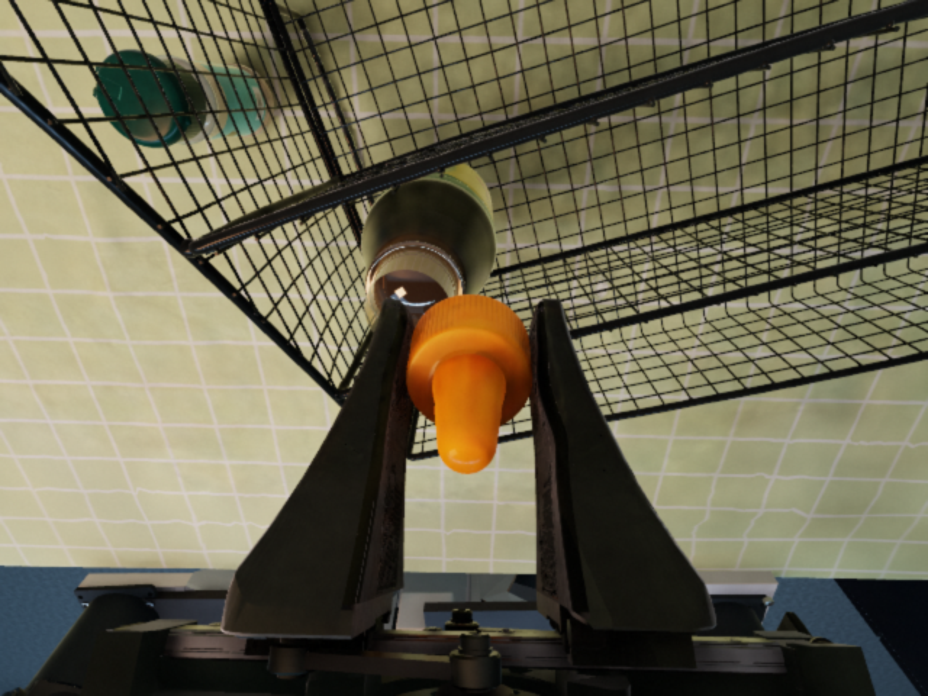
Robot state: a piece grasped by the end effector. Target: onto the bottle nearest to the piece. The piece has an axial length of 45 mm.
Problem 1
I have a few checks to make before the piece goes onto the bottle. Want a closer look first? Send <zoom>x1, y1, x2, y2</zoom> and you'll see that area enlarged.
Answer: <zoom>320, 230, 640, 550</zoom>
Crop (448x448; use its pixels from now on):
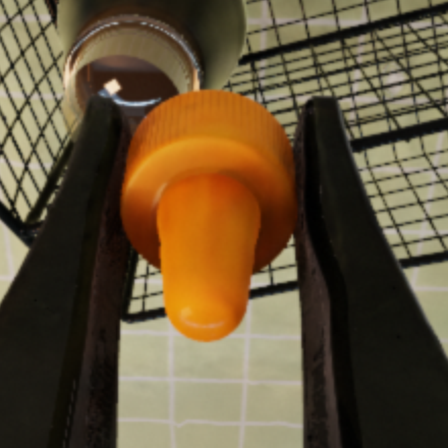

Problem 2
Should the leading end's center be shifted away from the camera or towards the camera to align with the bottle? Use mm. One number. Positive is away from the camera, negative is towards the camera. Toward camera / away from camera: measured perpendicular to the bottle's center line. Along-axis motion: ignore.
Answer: -1.5

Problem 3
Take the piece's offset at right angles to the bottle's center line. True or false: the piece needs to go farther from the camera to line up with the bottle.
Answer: False
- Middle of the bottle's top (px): [131, 89]
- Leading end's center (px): [210, 164]
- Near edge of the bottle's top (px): [139, 33]
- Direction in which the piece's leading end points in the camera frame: [0.03, -0.48, 0.88]
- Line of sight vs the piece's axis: 28°
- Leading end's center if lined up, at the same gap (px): [114, 140]
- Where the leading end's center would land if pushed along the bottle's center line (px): [212, 110]
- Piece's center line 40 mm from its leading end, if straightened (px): [206, 298]
